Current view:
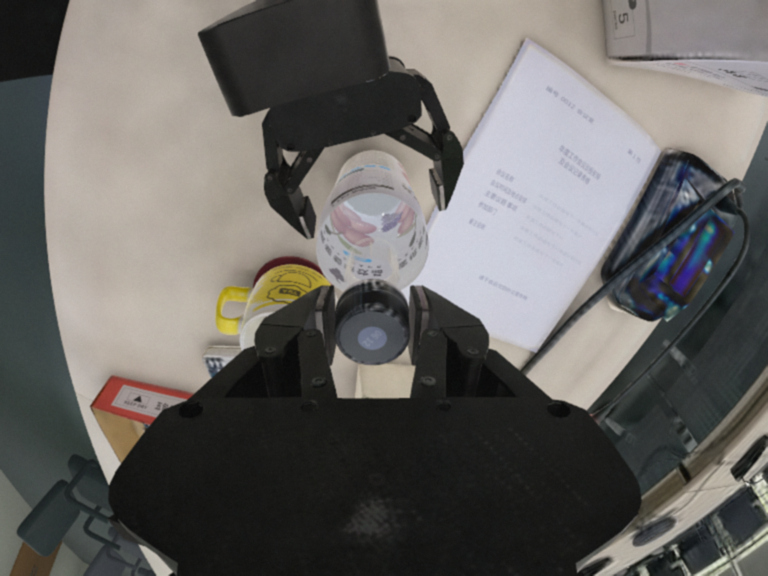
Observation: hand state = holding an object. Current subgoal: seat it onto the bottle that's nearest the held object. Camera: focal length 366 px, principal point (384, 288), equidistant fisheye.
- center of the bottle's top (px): (372, 280)
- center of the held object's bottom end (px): (372, 310)
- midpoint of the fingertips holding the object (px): (372, 314)
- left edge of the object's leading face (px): (335, 310)
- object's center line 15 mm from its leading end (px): (372, 330)
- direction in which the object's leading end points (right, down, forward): [-0.03, -0.49, 0.87]
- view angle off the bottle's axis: 29.2 deg
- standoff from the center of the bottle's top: 17.5 mm
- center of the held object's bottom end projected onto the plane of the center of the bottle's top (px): (371, 290)
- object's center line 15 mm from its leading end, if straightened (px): (372, 330)
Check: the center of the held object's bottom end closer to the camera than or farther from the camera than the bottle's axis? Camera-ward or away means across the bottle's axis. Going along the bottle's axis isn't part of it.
farther
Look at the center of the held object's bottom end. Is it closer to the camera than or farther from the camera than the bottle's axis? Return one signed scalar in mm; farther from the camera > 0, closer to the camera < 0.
5.1
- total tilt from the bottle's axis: 1.0 deg
